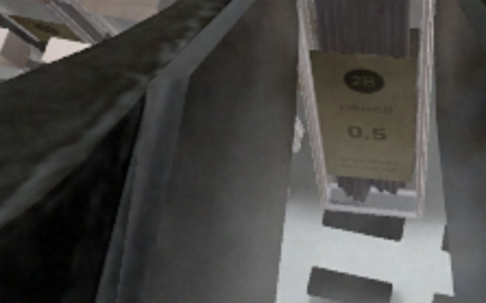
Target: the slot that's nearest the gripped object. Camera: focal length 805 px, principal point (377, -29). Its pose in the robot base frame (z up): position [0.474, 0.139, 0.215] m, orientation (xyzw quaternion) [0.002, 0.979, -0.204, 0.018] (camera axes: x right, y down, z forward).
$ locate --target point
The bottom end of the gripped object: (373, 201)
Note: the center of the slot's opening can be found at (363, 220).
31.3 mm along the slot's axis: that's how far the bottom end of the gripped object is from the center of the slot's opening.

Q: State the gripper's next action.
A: Swing the gripped object's top 17° toward the bottom of the picture, pivoting on its lower end. Turn it 6° clockwise, as seen from its top. Shift the gripped object 3 mm left. Then guide it straight in.

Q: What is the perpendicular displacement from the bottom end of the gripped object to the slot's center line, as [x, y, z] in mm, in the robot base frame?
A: [3.4, -0.3, 0.0]

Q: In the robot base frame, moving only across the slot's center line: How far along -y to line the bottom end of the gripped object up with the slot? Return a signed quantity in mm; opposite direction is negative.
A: 0

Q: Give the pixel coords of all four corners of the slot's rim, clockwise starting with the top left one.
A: (326, 198), (406, 214), (401, 242), (320, 225)

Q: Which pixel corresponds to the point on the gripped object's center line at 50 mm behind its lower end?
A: (364, 38)

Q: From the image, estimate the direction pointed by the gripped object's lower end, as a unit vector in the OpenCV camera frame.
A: [0.02, 0.65, 0.76]

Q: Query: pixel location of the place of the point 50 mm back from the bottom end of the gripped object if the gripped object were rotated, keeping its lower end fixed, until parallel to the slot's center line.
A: (356, 145)

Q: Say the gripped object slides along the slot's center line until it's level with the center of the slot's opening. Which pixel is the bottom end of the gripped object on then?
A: (379, 221)

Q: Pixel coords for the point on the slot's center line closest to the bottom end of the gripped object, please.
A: (354, 199)
